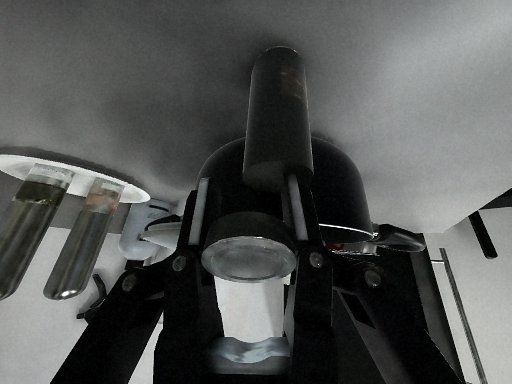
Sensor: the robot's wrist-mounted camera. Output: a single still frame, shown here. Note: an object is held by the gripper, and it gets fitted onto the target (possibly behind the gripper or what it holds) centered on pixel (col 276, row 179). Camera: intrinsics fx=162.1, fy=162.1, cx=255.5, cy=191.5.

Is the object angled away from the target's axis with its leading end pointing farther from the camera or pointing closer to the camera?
Farther

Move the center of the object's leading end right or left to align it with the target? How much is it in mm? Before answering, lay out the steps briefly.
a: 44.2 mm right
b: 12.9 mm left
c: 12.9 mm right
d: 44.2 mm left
Leading end at [249, 239], target at [276, 179]
Gap along the axis ≈ 34.7 mm
Pushed straight on, it lands at [254, 176]
Its miss has a component of 22.5 px left
Scale that way ≈ 1.74 px/mm
Offset = 22.5 / 1.74 = 12.9 mm
=> c

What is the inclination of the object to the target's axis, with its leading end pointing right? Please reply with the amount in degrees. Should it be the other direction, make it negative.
-3
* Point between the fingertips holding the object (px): [250, 181]
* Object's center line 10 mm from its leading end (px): [248, 259]
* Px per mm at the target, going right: 1.7
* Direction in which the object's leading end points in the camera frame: [0.02, -0.66, 0.75]
